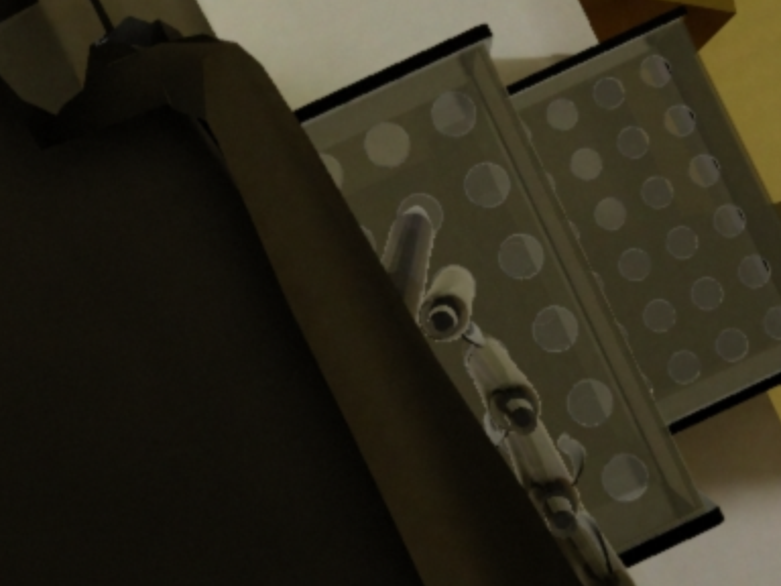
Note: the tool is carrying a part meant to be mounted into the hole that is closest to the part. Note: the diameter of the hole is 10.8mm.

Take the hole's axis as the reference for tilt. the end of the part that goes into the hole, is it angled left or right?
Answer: right
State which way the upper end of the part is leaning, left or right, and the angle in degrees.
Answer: Left, 2.3 degrees
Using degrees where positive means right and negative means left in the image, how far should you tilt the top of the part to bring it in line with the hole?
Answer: 2.3°
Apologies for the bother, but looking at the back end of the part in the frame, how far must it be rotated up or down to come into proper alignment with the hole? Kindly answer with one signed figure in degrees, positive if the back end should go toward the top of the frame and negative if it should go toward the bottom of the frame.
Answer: +21.7°
